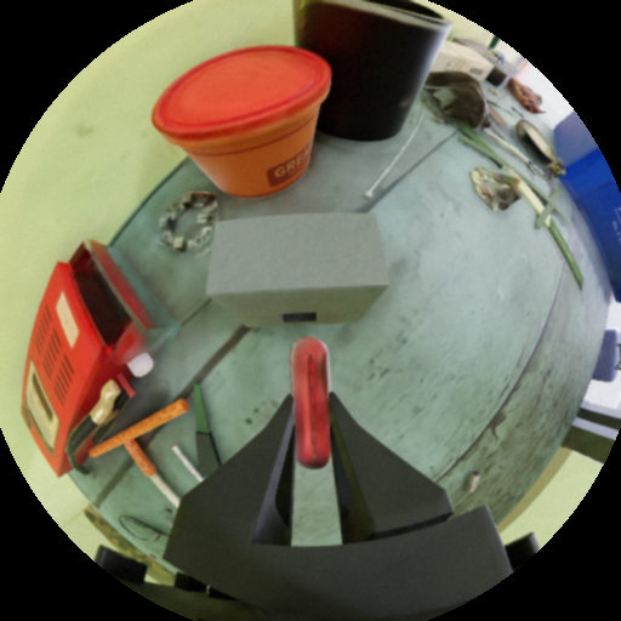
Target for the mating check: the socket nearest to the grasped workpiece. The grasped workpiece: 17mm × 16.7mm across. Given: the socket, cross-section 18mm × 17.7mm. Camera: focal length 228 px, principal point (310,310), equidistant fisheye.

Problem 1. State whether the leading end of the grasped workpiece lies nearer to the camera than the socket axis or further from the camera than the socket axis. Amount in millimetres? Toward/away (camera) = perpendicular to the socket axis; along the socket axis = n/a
Can't tell exactly from this view: somewhere between 7.0 mm nearer and 4.0 mm further. I'd look again from closer, or from another side.

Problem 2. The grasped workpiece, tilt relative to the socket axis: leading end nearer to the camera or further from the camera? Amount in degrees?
5° nearer

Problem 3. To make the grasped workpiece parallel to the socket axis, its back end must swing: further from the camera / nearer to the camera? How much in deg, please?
5° nearer

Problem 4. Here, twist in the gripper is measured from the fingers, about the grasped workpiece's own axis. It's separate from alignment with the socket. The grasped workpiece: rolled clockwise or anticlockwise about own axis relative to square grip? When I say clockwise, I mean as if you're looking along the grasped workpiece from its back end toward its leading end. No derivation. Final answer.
Anticlockwise

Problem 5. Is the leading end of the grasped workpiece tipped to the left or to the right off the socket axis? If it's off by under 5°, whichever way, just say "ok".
ok

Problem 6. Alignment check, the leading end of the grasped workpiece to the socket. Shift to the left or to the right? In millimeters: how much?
4.8 mm left

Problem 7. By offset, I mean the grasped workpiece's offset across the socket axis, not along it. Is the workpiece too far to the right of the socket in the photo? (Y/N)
Y

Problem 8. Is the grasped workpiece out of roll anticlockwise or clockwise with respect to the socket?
Anticlockwise

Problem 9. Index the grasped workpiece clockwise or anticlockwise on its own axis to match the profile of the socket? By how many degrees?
10° clockwise
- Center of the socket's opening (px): (299,317)
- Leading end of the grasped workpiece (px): (309,338)
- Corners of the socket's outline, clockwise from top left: (278,314), (318,312), (317,321), (283,322)
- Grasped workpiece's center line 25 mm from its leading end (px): (311,389)
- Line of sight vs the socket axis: 76°
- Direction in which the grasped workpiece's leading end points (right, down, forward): [-0.04, -0.98, 0.19]
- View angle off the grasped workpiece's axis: 86°
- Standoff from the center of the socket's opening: 10.1 mm
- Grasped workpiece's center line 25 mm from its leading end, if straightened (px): (312,389)
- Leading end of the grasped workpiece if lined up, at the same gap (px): (300,338)
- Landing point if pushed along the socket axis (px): (308,318)
